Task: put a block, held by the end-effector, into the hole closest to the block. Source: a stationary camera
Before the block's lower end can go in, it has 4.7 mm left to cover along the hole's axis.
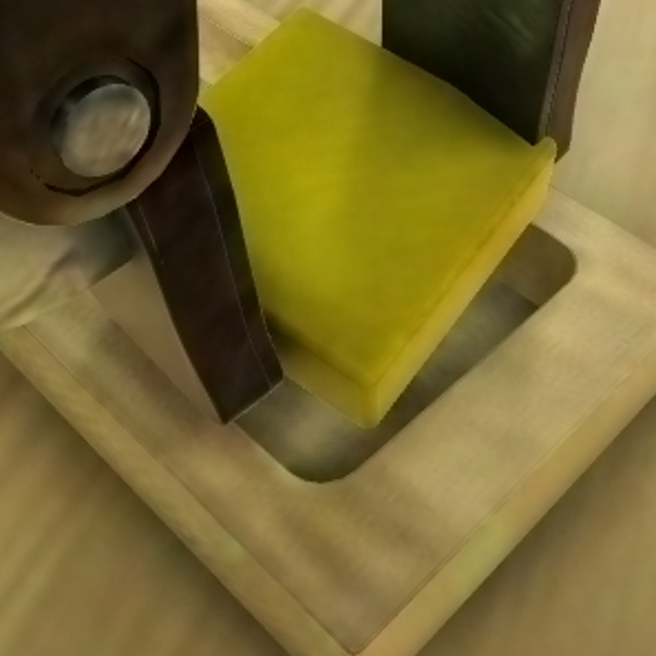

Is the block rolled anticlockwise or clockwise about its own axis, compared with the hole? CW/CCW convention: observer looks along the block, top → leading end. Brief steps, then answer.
Across its leading end, its midline runs from [216, 158] to [466, 311]
Matched to the hole, that would run from [233, 144] to [450, 328]
So it's rolled about 9° anticlockwise
Final answer: anticlockwise

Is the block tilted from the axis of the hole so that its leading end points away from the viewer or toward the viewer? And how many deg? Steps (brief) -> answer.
If it were straight, the block would be seen about 45° from end-on
It's seen about 33° from end-on
Its top leans 45 - 33 = 12° toward the viewer, so its leading end points away from the viewer
Final answer: away, 12°

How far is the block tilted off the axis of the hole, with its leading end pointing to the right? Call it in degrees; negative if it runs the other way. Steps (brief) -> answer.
Leading end at [335, 231]
10 mm back along its center line: [331, 173]
If it were straight, that would be at [333, 156]
The difference has a component of 3.1 px to the left
At about 10.64 px/mm, that's 3.1 / 10.64 = 0.3 mm
Its top leans asin(0.3 / 10) = 2° that way, so its leading end points to the right
Final answer: 2

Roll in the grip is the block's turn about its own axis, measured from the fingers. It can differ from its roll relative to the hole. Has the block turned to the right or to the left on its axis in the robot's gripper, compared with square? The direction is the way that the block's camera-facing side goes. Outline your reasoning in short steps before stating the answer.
Across its leading end, its midline runs from [216, 158] to [466, 311]
Square in the fingers, that would run from [238, 141] to [445, 333]
So it's rolled about 12° to the right
Final answer: right

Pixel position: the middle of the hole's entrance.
[332, 261]

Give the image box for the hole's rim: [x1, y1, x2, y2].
[61, 101, 591, 500]

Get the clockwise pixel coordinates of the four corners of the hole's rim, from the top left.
[61, 262], [340, 101], [591, 260], [319, 500]

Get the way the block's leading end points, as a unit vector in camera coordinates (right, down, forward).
[-0.04, 0.55, 0.83]

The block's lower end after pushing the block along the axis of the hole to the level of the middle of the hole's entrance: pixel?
[336, 262]

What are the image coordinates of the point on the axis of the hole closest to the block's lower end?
[331, 230]

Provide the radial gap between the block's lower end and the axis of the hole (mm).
0.5 mm
